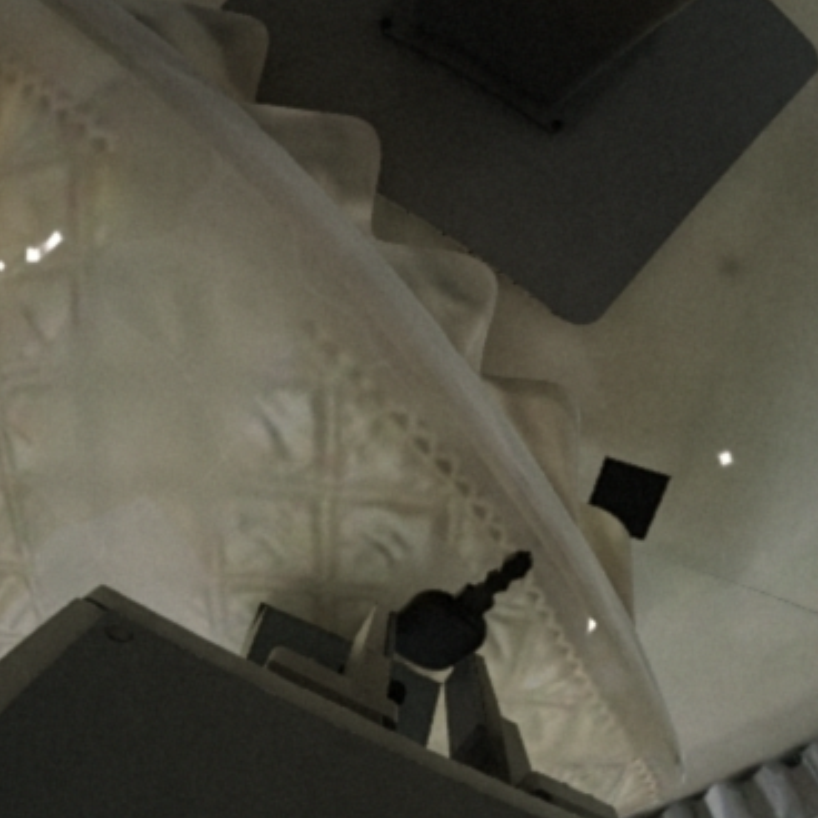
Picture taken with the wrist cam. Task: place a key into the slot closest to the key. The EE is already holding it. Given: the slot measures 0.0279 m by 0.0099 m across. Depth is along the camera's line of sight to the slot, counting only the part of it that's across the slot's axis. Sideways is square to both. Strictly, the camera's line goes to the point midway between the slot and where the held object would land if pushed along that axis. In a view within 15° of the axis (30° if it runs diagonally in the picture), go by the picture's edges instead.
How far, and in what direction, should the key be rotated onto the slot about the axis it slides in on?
7 degrees counterclockwise
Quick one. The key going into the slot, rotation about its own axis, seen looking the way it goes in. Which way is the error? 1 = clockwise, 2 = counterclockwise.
1
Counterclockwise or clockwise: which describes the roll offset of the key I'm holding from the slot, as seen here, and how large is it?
Clockwise, 7°.
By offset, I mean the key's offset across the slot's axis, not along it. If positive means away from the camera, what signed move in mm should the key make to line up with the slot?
-7.6 mm
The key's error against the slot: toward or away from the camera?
Away
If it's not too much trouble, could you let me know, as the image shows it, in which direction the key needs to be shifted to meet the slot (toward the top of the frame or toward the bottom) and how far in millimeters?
Toward the bottom of the frame, 2.7 mm
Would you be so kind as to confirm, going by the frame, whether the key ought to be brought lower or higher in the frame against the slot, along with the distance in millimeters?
Lower, 2.7 mm
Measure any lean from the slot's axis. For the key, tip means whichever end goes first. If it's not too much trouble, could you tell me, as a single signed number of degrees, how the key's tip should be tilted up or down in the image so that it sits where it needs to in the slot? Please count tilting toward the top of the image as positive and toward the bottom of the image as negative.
+4°
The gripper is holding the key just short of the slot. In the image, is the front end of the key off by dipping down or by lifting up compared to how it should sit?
down
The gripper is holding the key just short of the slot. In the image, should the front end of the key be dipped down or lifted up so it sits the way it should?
up
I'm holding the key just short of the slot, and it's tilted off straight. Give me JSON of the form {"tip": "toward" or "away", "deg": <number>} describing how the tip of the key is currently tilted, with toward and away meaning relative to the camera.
{"tip": "toward", "deg": 4}
